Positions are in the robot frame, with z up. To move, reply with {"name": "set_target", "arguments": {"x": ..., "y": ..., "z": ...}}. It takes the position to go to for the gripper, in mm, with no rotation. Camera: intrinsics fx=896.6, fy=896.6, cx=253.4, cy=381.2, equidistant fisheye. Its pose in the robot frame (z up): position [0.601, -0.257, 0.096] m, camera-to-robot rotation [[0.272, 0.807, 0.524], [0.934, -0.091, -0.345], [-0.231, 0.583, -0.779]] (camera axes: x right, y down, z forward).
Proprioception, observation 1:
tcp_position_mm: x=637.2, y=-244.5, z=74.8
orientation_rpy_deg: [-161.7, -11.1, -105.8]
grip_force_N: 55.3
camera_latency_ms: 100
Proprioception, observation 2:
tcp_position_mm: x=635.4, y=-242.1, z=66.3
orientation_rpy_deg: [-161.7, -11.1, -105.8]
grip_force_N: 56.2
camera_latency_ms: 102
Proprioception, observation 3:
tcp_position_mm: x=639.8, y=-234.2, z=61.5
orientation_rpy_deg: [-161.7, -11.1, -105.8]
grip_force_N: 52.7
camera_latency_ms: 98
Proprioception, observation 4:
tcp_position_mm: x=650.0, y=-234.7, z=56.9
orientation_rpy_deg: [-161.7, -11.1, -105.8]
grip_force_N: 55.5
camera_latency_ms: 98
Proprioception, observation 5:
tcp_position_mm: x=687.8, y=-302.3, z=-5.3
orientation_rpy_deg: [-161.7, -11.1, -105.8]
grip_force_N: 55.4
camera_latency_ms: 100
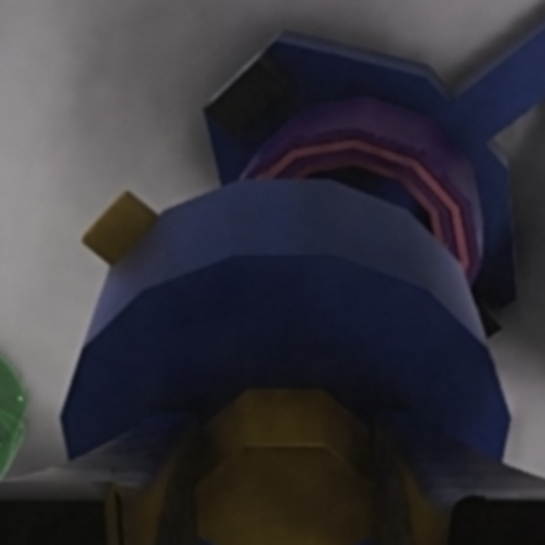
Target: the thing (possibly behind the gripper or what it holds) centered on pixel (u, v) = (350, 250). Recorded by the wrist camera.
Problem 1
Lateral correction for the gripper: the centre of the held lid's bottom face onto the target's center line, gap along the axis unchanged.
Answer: {"name": "set_target", "arguments": {"x": 697.5, "y": -301.3, "z": -5.3}}
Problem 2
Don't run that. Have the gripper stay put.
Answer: {"name": "set_target", "arguments": {"x": 687.8, "y": -302.3, "z": -5.3}}
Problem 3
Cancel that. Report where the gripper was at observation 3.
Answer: x=639.8, y=-234.2, z=61.5
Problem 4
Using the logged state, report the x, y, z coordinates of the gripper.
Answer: x=687.8, y=-302.3, z=-5.3
